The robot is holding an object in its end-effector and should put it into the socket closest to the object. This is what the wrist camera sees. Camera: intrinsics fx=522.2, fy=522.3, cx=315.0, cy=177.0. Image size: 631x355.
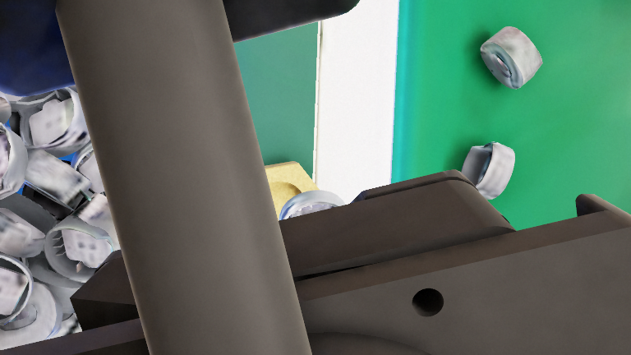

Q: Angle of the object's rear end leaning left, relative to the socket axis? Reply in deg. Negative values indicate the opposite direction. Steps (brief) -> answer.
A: Leading end at (316, 229)
10 mm back along its center line: (318, 240)
If it were straight, that would be at (322, 235)
The difference has a component of 3.9 px left
At about 3.05 px/mm, that's 3.9 / 3.05 = 1.3 mm
Its rear end leans asin(1.3 / 10) = 7° that way, so its leading end points right
Final answer: 7
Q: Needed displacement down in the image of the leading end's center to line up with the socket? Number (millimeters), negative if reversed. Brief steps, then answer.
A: Leading end at (316, 229), socket at (277, 217)
Gap along the axis ≈ 62.3 mm
Pushed straight in, it lands at (290, 202)
Its miss has a component of 15.2 px up in the image
Scale that way ≈ 2.16 px/mm
Offset = 15.2 / 2.16 = 7.0 mm
Final answer: 7.0
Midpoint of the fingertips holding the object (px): (317, 233)
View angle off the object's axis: 21 deg
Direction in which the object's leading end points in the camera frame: [-0.06, -0.26, 0.96]
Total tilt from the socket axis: 12 deg
